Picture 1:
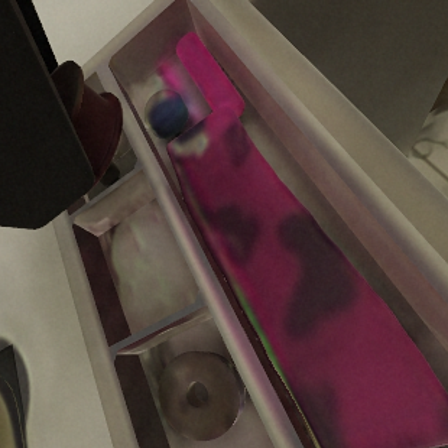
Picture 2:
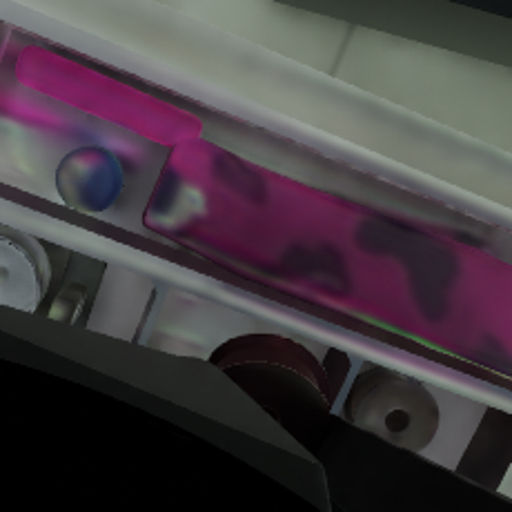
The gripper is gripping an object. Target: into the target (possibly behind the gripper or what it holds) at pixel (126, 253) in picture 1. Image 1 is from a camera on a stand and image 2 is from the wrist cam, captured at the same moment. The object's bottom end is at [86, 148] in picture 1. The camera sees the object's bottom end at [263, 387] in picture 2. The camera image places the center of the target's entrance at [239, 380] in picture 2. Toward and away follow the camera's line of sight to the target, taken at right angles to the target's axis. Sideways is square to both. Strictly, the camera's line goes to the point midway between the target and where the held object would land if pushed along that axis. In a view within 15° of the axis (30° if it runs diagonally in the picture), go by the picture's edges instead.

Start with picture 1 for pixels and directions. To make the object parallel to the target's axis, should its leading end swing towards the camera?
no

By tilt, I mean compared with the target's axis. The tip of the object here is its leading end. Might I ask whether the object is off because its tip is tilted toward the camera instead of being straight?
Yes

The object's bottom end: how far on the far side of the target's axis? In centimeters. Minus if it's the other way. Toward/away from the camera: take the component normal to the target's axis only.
-0.09

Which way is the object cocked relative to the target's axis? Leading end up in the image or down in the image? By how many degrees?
up, 10°

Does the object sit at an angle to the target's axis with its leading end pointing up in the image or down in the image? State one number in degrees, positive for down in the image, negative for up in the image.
-10
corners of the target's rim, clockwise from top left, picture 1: [70, 220], [142, 168], [203, 298], [108, 347]
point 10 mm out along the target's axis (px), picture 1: [106, 241]
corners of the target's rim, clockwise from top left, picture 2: [169, 285], [356, 355], [303, 468], [121, 405]
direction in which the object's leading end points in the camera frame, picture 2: [0.17, -0.35, 0.92]
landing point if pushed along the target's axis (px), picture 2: [240, 321]
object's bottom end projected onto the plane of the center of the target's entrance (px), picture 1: [156, 215]
